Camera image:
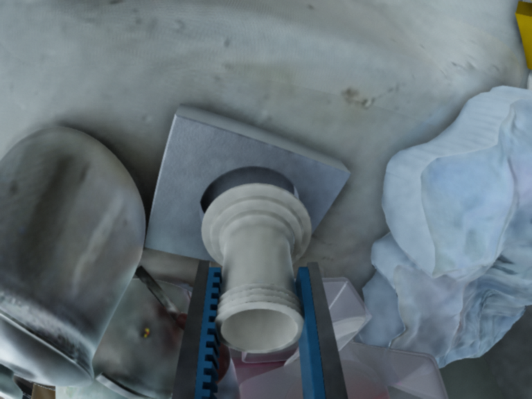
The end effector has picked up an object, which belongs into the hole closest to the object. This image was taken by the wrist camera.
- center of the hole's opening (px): (250, 210)
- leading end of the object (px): (256, 233)
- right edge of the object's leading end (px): (311, 225)
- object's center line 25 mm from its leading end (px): (257, 270)
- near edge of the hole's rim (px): (241, 167)
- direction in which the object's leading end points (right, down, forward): [-0.04, -0.46, 0.88]

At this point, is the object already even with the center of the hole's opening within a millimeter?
no
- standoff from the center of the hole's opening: 24 mm
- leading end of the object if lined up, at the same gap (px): (255, 241)
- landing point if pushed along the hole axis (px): (250, 203)

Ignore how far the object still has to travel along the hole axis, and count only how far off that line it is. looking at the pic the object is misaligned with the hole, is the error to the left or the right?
to the right

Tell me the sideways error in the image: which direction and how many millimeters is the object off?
Right, 1 mm

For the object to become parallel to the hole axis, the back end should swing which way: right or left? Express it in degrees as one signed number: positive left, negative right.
-6

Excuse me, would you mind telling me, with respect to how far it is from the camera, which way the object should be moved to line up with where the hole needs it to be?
Farther from the camera

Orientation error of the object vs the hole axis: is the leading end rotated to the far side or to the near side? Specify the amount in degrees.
9 degrees to the far side

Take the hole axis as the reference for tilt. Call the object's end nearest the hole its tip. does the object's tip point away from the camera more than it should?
yes
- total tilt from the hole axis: 11 degrees
